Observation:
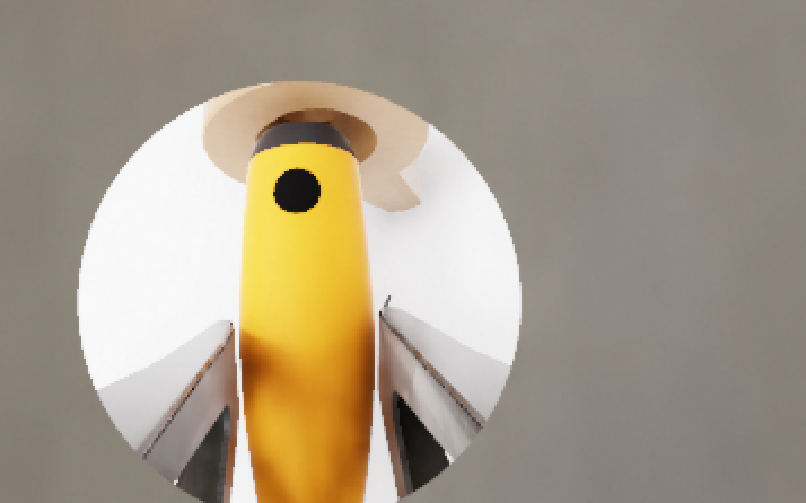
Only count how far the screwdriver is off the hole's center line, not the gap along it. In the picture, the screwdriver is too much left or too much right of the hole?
Too much left
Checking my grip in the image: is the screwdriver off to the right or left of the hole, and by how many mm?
Left, 3 mm
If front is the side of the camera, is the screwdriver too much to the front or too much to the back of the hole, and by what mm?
Too much to the front, 10 mm.
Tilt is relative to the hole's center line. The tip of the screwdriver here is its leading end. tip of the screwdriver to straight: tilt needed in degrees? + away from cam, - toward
+6°
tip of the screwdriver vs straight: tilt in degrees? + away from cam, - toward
-6°
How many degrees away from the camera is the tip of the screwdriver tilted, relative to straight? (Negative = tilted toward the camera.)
-6°
